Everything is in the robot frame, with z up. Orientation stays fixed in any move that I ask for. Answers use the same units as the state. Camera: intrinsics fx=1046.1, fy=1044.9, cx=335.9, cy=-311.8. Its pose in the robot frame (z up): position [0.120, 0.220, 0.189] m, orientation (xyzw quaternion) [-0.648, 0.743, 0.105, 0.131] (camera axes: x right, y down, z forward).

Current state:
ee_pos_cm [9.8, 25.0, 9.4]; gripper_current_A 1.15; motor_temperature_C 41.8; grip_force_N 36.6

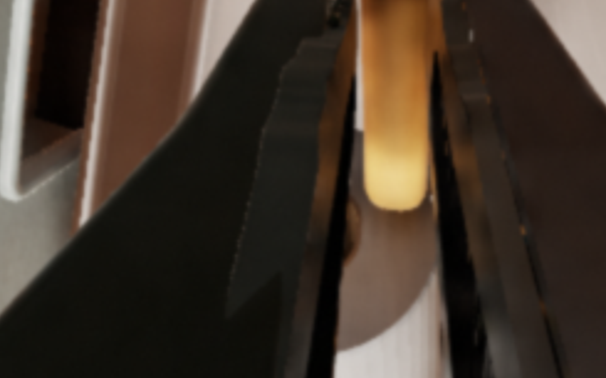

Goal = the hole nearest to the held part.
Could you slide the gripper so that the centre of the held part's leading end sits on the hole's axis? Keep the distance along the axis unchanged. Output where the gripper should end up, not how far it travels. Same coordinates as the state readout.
[9.6, 25.8, 10.1]
